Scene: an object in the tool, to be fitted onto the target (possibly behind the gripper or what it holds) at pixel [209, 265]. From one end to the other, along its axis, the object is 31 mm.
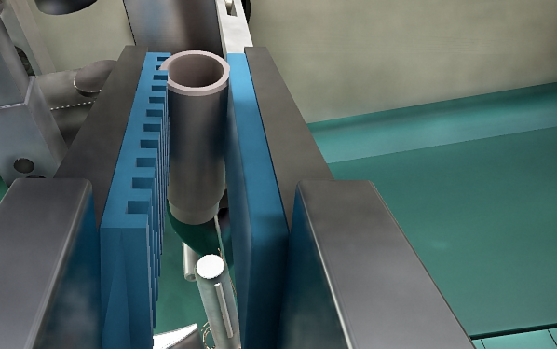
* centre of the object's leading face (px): (193, 205)
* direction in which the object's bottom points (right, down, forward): [-0.01, 0.70, 0.71]
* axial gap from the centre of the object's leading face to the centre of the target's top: 20.7 mm
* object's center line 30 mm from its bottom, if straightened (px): (161, 74)
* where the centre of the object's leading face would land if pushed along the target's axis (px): (209, 266)

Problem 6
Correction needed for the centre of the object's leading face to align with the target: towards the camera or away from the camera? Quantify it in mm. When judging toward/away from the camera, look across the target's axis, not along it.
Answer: away, 0.3 mm

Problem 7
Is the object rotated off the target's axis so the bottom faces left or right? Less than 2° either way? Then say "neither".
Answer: left

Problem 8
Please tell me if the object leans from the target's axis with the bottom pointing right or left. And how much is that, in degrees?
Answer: left, 9°
